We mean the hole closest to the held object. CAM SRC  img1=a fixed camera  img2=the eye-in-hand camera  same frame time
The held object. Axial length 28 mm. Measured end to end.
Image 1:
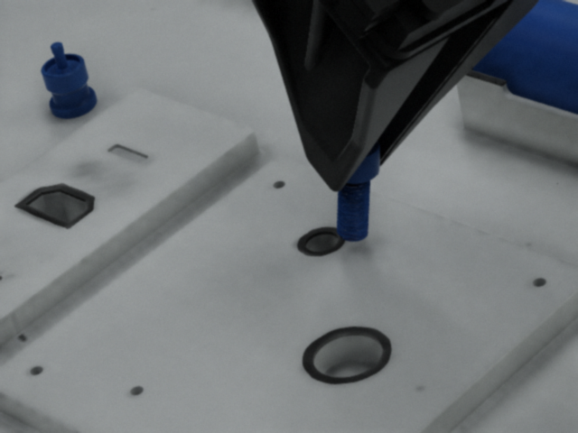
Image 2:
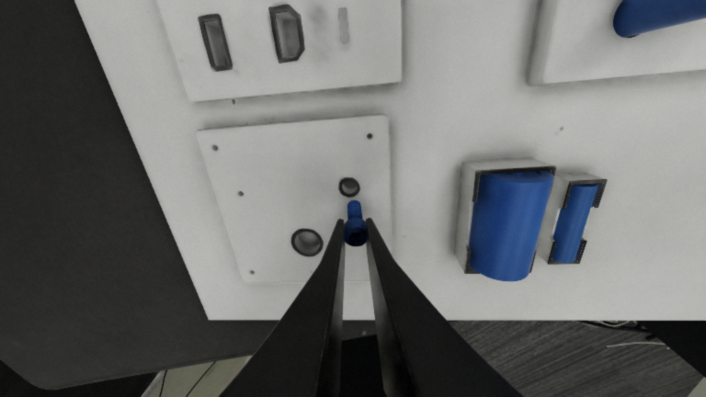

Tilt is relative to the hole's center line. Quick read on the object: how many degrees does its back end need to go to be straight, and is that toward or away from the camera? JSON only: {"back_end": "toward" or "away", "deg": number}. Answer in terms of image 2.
{"back_end": "toward", "deg": 8}
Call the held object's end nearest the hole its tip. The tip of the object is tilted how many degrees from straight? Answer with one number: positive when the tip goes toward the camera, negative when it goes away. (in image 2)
+8°
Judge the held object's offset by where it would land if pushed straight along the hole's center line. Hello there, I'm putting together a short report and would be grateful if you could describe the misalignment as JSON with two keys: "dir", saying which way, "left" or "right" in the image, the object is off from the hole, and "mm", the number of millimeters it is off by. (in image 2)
{"dir": "right", "mm": 5.1}
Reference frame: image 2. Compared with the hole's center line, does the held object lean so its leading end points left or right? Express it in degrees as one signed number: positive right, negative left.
-7
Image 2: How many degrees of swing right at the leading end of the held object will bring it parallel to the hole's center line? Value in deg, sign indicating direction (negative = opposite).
7
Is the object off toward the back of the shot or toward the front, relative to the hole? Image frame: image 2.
Toward the back
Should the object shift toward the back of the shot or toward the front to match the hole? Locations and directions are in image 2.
Toward the front
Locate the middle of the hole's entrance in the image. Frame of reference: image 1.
[321, 241]
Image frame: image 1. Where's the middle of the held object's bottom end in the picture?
[352, 232]
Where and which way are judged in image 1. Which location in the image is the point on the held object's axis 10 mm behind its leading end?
[352, 201]
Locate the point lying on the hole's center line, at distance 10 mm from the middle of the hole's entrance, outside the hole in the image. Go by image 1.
[314, 210]
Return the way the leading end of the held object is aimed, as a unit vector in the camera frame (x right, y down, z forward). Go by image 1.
[0.03, 0.79, 0.62]
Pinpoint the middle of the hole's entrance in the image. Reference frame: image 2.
[349, 187]
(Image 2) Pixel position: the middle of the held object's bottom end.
[354, 205]
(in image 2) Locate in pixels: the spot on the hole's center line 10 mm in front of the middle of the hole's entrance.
[347, 193]
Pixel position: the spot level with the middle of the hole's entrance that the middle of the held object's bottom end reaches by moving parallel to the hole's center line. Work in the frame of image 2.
[354, 202]
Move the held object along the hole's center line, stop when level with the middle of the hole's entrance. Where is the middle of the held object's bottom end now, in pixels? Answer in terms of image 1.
[355, 246]
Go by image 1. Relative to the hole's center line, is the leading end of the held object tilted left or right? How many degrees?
9° left
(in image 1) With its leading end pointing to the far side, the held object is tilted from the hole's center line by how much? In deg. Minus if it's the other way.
4
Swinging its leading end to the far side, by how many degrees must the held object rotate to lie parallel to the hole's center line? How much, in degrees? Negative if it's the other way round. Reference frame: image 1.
-4
